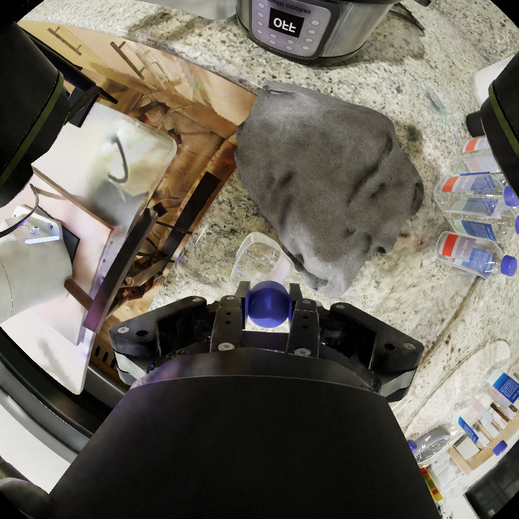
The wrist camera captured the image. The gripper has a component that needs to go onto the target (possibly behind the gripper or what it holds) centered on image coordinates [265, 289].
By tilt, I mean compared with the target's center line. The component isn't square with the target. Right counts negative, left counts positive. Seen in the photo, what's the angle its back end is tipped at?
5°
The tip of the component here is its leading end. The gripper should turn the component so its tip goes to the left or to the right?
So the tip goes to the left.
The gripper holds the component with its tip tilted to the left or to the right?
The tip is tilted to the right.
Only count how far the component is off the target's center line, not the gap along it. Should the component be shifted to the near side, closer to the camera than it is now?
No
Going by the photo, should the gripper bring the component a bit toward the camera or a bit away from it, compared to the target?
A bit away from the camera, 1.6 mm.
